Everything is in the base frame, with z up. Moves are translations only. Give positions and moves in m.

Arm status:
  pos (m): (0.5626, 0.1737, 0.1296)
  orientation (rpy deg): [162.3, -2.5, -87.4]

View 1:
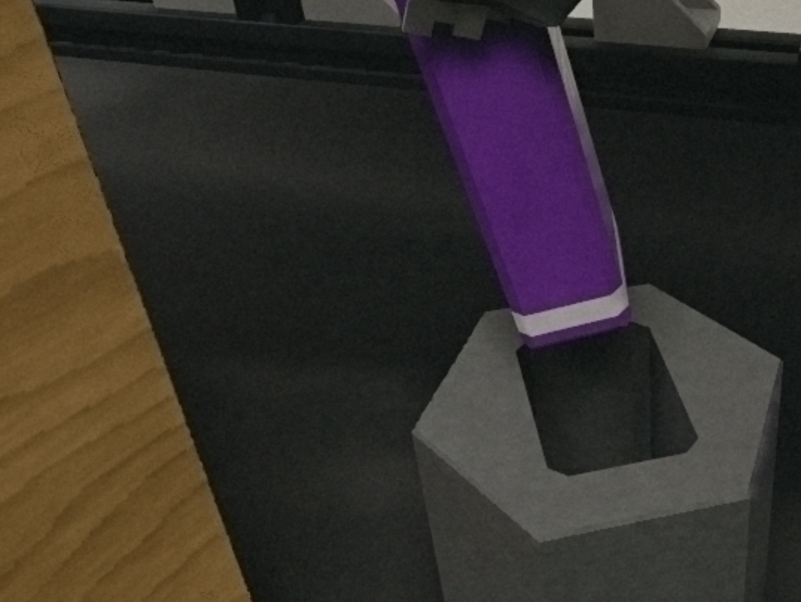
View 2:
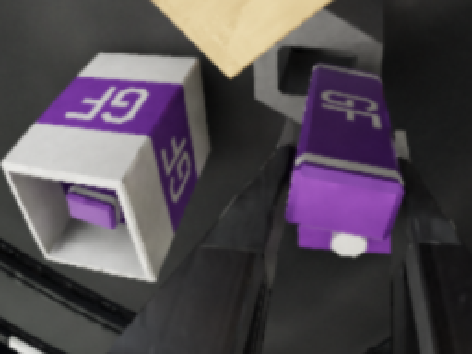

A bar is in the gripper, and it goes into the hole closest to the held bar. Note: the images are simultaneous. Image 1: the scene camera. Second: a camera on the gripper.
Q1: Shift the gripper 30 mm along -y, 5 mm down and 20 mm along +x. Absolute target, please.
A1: (0.5826, 0.1437, 0.1246)
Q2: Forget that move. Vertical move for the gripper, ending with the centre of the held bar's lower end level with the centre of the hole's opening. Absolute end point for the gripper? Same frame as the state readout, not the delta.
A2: (0.5626, 0.1737, 0.1214)
